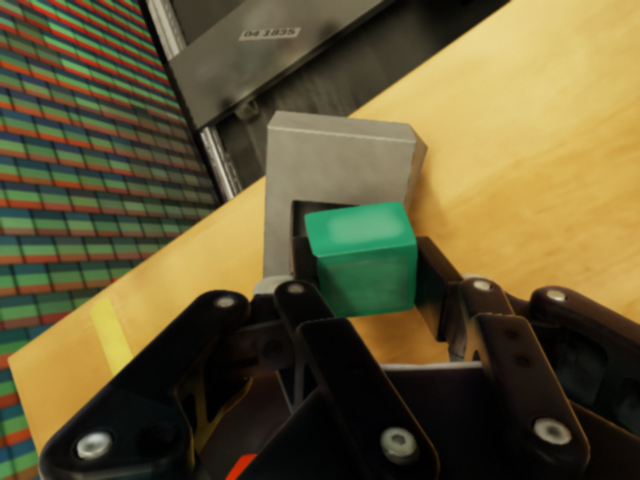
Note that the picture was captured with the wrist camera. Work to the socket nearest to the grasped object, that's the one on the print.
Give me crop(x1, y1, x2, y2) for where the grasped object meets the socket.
crop(210, 30, 490, 310)
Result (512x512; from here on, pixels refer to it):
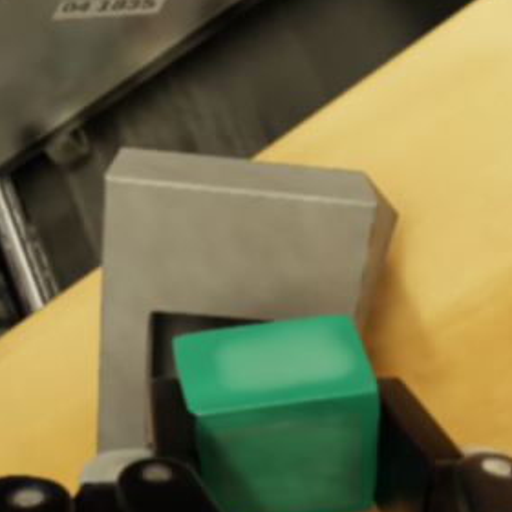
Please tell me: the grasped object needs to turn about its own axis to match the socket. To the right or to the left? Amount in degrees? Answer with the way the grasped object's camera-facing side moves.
Right, 10°
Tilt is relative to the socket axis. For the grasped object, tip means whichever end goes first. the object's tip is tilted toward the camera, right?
yes
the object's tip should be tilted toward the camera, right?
no
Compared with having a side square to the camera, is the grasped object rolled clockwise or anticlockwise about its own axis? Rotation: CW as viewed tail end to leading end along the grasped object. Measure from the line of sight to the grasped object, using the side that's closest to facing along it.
Clockwise
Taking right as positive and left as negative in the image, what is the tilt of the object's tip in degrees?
-7°
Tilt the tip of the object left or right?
Right
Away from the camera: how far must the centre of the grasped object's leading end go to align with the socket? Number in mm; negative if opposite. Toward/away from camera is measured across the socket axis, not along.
12.3
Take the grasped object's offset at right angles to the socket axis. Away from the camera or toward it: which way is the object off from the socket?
toward
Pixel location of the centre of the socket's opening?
(226, 387)
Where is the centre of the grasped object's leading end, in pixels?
(264, 385)
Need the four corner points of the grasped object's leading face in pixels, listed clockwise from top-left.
(170, 332), (349, 310), (346, 431), (189, 450)
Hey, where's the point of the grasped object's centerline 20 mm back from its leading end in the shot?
(277, 454)
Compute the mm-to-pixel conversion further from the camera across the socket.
3.7
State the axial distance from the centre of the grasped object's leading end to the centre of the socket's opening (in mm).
21.2 mm
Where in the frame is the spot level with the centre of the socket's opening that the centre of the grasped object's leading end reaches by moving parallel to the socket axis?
(263, 341)
